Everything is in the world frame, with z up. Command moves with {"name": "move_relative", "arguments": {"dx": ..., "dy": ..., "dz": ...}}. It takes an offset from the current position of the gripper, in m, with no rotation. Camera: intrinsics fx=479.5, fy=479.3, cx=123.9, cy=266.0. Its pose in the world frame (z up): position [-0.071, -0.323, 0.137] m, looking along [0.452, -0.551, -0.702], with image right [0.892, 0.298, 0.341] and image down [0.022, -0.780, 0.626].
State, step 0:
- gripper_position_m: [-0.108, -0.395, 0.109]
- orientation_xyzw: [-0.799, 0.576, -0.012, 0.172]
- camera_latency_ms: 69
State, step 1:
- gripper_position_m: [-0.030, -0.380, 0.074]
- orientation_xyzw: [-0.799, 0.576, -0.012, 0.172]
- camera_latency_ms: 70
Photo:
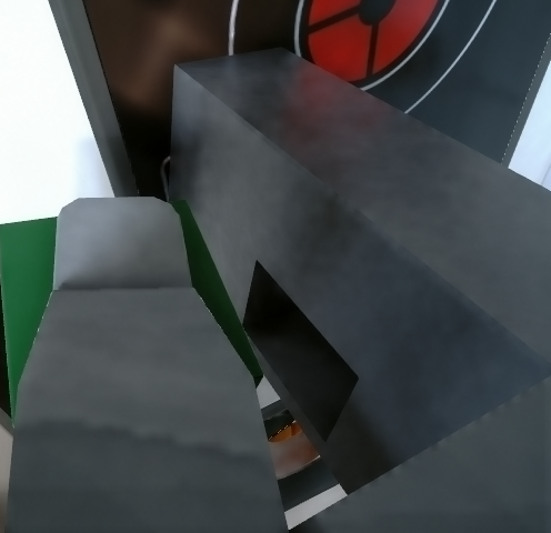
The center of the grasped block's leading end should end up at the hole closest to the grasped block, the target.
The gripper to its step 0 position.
{"name": "move_relative", "arguments": {"dx": -0.078, "dy": -0.015, "dz": 0.035}}
